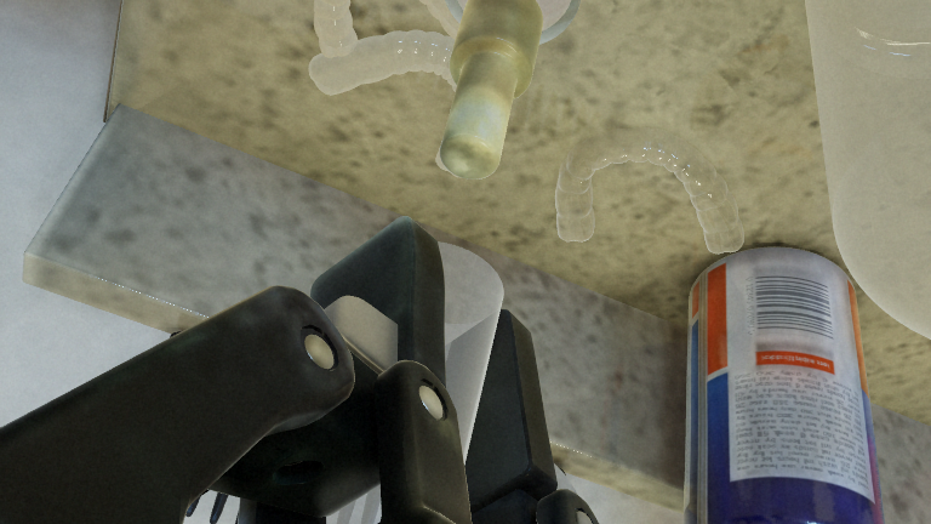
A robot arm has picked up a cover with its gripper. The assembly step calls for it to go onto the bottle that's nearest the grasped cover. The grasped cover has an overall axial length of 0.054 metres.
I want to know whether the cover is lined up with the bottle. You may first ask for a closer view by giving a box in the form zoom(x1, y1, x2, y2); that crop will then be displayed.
zoom(230, 40, 560, 370)
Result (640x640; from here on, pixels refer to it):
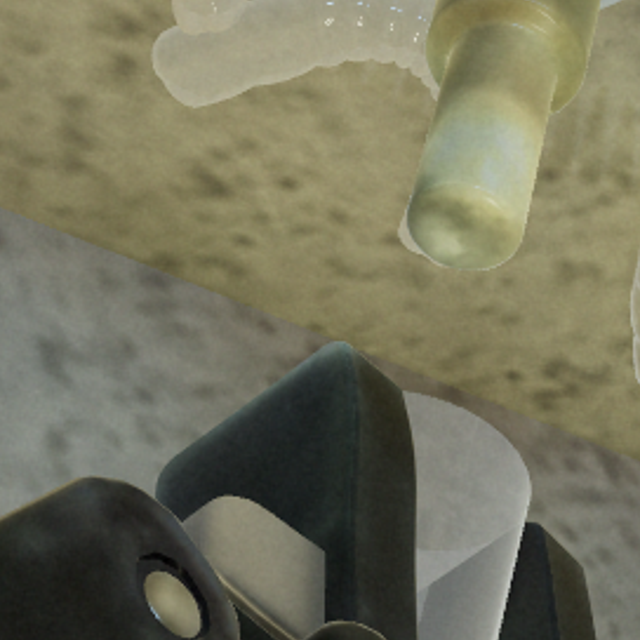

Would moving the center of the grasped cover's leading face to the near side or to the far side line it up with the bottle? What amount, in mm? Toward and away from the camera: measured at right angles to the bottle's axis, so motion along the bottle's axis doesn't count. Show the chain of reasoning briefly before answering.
Leading end at (410,473), bottle at (462,232)
Gap along the axis ≈ 35.8 mm
Pushed straight on, it lands at (474,202)
Its miss has a component of 31.6 px to the near side
Scale that way ≈ 7.38 px/mm
Offset = 31.6 / 7.38 = 4.3 mm
Final answer: far side, 4.3 mm

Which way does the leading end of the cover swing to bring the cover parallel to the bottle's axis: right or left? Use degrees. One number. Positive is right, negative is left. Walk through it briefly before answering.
Leading end at (410,473)
10 mm back along its center line: (386,563)
If it were straight, that would be at (389,563)
The difference has a component of 2.0 px left
At about 11.96 px/mm, that's 2.0 / 11.96 = 0.2 mm
Its rear end leans asin(0.2 / 10) = 1° that way, so its leading end points right
Final answer: -1

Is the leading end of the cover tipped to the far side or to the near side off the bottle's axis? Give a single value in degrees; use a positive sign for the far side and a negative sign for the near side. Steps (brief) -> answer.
Leading end at (410,473)
10 mm back along its center line: (386,563)
If it were straight, that would be at (389,563)
The difference has a component of 0.3 px to the far side
At about 7.17 px/mm, that's 0.3 / 7.17 = 0.0 mm
Its rear end leans asin(0.0 / 10) = 0° that way
Final answer: 0

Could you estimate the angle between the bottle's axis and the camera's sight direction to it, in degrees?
43°
